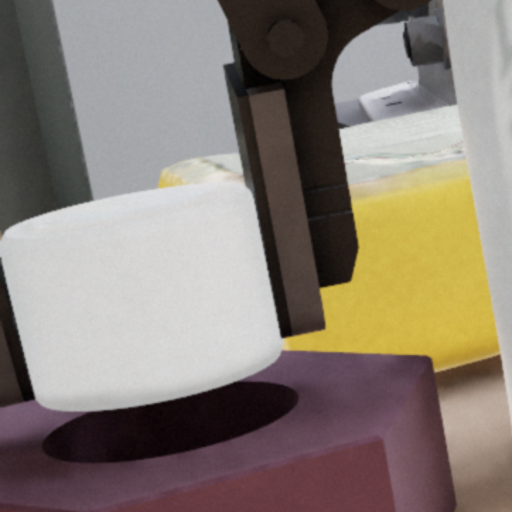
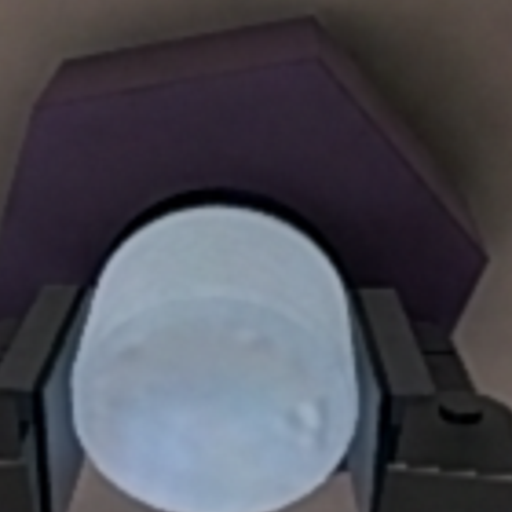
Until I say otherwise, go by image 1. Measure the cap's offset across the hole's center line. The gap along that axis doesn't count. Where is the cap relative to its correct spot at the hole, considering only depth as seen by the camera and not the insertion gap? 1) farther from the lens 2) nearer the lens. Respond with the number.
2
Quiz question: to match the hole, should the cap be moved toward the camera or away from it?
Away from it
